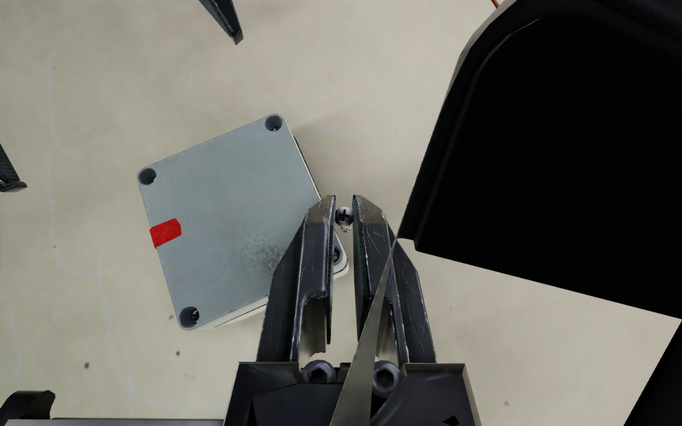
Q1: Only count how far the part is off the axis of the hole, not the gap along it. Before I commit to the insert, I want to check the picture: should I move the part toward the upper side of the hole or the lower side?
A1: Move it toward the lower side in the picture.

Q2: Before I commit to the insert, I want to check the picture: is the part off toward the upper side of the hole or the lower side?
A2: It's off toward the upper side in the picture.

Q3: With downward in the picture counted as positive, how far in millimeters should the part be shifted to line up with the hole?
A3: +10.7 mm

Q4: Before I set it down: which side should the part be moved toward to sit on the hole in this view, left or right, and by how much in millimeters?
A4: Left, 6.8 millimeters

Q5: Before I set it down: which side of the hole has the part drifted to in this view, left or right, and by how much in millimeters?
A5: Right, 6.8 millimeters
